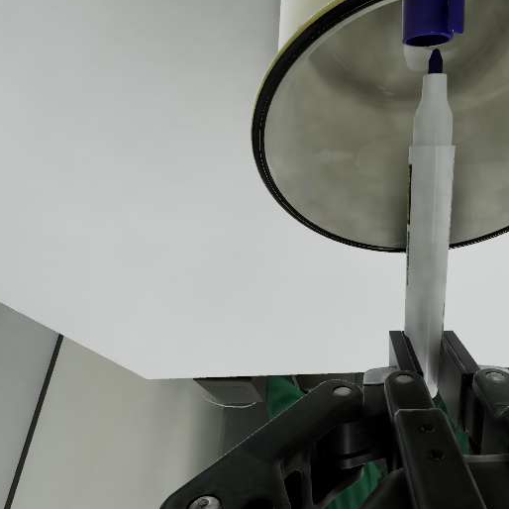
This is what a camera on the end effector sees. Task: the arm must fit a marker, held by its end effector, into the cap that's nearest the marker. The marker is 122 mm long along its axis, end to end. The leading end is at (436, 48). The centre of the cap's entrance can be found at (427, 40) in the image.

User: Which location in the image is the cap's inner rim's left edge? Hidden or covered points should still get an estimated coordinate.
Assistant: (405, 42)

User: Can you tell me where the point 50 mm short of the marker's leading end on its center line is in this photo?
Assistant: (429, 211)

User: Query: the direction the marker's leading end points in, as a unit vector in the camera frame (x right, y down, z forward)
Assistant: [-0.01, -0.95, -0.32]

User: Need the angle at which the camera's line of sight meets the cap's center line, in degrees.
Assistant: 77°

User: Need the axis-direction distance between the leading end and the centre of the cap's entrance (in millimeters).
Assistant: 2 mm

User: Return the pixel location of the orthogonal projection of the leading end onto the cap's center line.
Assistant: (427, 49)

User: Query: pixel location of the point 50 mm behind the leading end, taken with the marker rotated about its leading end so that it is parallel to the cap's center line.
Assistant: (431, 211)

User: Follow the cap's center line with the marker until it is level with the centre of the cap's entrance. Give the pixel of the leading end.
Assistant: (436, 39)

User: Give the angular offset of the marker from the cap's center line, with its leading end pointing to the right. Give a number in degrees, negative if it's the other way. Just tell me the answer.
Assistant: 1
